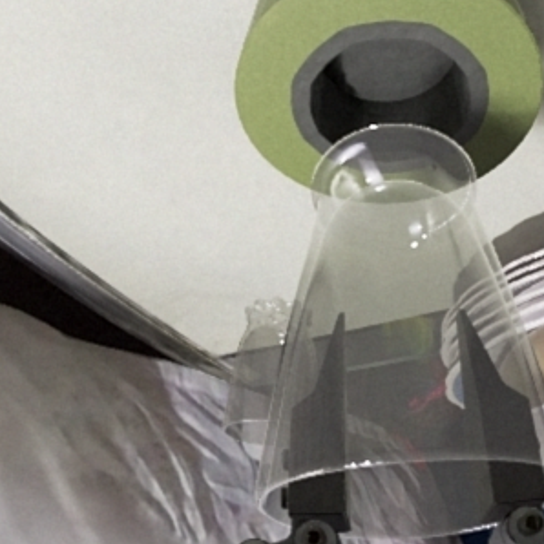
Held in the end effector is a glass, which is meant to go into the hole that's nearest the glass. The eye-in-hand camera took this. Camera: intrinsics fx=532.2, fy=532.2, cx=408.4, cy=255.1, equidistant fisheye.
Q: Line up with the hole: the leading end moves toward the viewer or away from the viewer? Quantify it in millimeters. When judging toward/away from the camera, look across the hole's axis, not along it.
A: 11.5 mm toward
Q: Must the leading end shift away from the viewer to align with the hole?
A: No
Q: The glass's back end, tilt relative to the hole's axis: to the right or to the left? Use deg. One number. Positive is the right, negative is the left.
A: 0
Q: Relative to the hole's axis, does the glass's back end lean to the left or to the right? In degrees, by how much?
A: 0°
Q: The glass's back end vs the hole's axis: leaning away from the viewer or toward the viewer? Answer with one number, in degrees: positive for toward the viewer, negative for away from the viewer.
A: 6
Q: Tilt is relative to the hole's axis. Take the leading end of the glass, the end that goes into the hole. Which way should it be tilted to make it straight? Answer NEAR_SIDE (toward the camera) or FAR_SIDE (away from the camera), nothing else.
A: NEAR_SIDE
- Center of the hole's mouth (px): (390, 105)
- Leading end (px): (394, 187)
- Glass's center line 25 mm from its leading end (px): (397, 241)
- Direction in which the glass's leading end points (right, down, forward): [-0.07, -0.76, 0.65]
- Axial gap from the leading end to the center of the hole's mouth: 30.9 mm
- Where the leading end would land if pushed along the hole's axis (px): (390, 127)
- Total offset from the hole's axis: 11.5 mm
